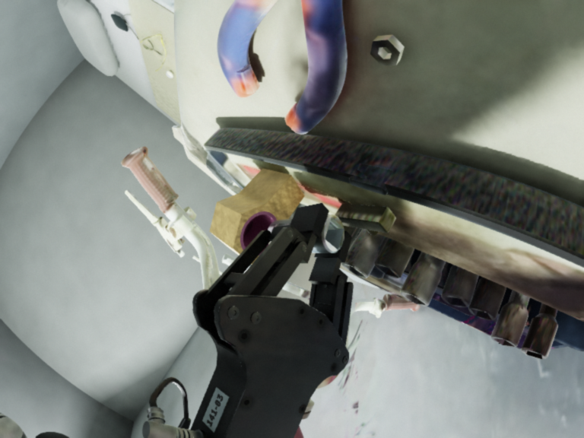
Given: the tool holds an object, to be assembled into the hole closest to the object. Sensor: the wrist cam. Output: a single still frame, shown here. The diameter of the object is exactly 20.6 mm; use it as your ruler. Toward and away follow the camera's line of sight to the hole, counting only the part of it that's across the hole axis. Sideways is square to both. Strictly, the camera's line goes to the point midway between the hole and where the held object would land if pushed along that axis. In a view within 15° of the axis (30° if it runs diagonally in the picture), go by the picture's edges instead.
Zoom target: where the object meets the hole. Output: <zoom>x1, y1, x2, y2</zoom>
<zoom>200, 170, 340, 310</zoom>
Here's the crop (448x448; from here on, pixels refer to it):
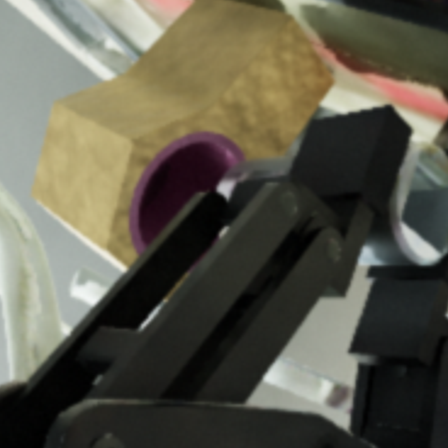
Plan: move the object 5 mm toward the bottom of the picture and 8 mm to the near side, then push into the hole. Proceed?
No. Swing the object's back end 19° toward the bottom of the picture and 9° to the far side, pivoting on its leading end. Then make that move, and slide it straight in.
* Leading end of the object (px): (250, 210)
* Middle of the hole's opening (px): (193, 204)
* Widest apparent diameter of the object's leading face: 102 px
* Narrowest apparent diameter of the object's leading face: 76 px
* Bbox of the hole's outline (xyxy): [138, 141, 244, 265]
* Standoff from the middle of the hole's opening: 7 mm
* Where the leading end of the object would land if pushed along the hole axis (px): (228, 198)
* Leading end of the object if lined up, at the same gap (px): (215, 217)
